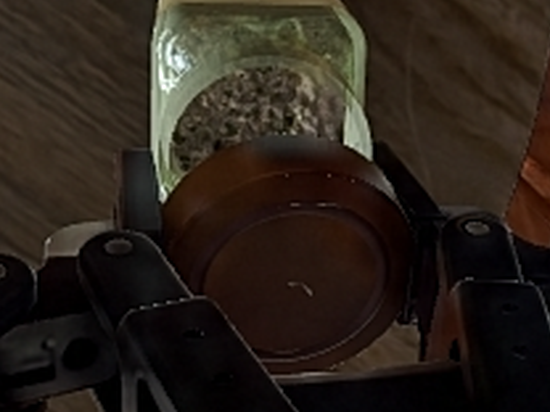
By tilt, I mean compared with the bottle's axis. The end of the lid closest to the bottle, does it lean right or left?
It leans left.

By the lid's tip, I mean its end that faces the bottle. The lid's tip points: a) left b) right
a

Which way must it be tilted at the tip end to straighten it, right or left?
right

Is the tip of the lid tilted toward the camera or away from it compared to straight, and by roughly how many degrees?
Toward the camera, 8°

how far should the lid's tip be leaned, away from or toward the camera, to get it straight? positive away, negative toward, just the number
+8°

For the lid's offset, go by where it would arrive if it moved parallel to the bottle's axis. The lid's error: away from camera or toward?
Away from the camera.
